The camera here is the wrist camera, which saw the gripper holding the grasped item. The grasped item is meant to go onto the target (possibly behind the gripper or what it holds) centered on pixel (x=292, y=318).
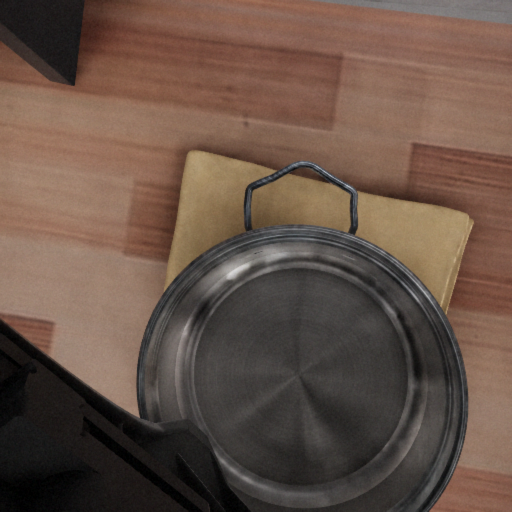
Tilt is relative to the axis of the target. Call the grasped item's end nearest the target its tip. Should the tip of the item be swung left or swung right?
It should be swung left.

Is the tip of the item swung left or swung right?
It's swung right.

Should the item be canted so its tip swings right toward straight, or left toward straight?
Left

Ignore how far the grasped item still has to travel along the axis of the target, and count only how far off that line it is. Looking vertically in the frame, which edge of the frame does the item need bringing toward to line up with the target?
The top edge

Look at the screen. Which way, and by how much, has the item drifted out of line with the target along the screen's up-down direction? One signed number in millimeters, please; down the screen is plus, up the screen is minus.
+18.7 mm

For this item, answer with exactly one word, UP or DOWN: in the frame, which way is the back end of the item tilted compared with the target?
UP

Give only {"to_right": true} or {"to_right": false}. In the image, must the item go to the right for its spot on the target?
{"to_right": false}

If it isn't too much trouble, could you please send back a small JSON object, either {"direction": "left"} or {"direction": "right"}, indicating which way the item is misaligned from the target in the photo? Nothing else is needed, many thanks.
{"direction": "right"}

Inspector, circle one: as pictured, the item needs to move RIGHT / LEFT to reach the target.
Left
